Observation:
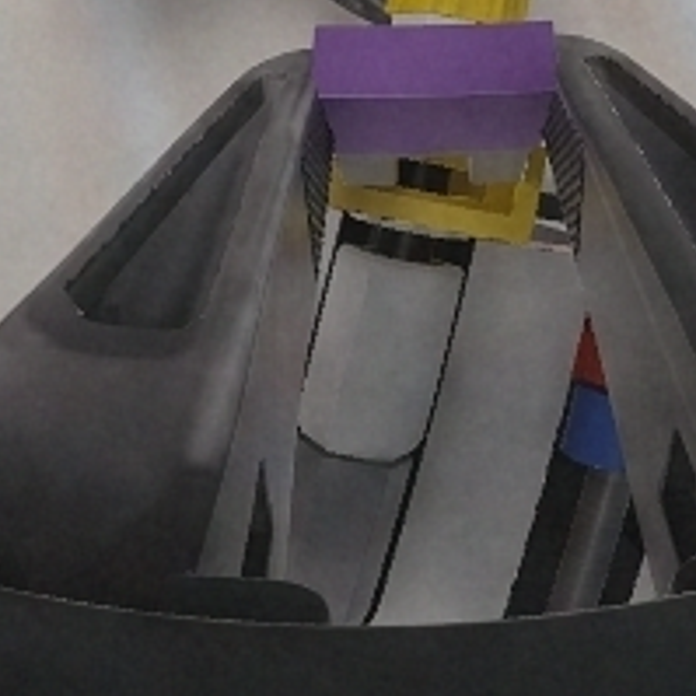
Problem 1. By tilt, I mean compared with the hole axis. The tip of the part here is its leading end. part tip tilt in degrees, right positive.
5
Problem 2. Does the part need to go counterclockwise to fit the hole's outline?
No
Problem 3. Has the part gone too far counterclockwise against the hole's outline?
Yes
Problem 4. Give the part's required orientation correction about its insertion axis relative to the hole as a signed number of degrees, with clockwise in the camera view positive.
12°
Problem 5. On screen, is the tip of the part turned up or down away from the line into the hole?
down
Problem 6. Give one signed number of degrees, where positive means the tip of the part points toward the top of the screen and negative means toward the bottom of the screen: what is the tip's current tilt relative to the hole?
-18
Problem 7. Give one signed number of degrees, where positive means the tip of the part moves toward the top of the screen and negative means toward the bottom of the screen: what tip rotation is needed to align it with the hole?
18
